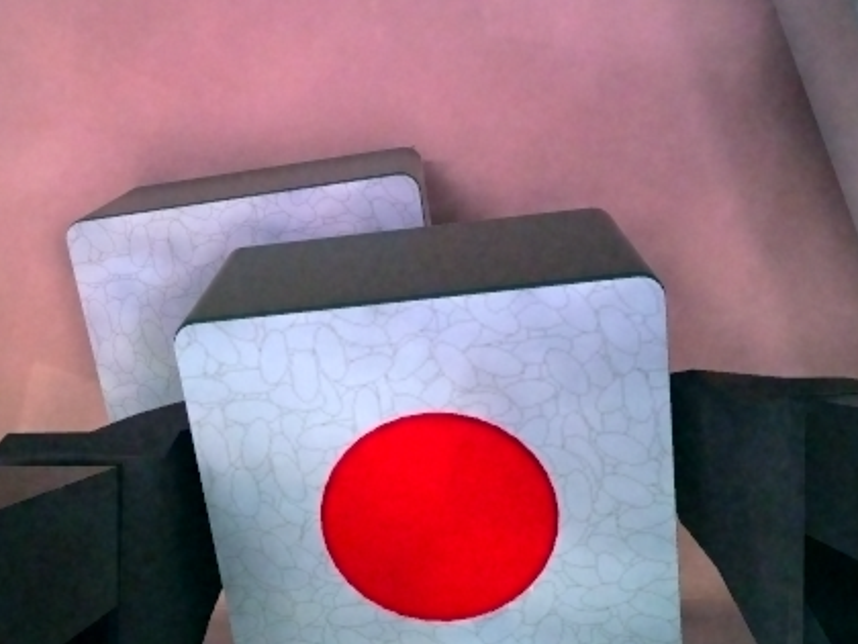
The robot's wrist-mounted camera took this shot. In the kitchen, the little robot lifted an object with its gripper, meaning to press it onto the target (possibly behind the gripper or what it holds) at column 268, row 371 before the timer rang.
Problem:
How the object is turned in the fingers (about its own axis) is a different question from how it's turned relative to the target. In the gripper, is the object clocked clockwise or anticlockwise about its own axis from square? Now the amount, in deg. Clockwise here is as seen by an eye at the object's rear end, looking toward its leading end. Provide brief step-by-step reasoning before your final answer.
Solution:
Across its leading end, its midline runs from (255, 420) to (622, 385)
Square in the fingers, that would run from (254, 413) to (622, 392)
So it's rolled about 2° anticlockwise
Answer: 2 deg anticlockwise

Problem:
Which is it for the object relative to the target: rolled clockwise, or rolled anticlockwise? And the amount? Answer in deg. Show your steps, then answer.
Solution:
Across its leading end, its midline runs from (255, 420) to (622, 385)
Matched to the target, that would run from (256, 425) to (622, 380)
So it's rolled about 2° clockwise
Answer: 2 deg clockwise

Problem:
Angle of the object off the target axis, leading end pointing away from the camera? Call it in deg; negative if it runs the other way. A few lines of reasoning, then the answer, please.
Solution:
If it were straight, the object would be seen about 23° from end-on
It's seen about 25° from end-on
Its rear end leans 25 - 23 = 2° further from the camera, so its leading end points nearer to the camera
Answer: -2

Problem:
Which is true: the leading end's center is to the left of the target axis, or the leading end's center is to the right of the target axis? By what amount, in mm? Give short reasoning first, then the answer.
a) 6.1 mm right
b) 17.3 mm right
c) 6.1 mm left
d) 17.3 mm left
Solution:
Leading end at (435, 403), target at (268, 371)
Gap along the axis ≈ 3.4 mm
Pushed straight on, it lands at (435, 390)
Its miss has a component of 167.0 px to the right
Scale that way ≈ 9.67 px/mm
Offset = 167.0 / 9.67 = 17.3 mm
Answer: b

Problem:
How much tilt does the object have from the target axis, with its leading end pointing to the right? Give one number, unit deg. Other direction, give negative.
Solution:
-1

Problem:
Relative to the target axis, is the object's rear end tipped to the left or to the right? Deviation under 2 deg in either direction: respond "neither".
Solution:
neither
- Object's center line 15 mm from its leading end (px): (437, 480)
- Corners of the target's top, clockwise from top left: (57, 222), (419, 169), (469, 514), (135, 551)
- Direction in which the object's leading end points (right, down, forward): [0.06, -0.29, 0.96]
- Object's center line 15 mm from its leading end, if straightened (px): (437, 472)
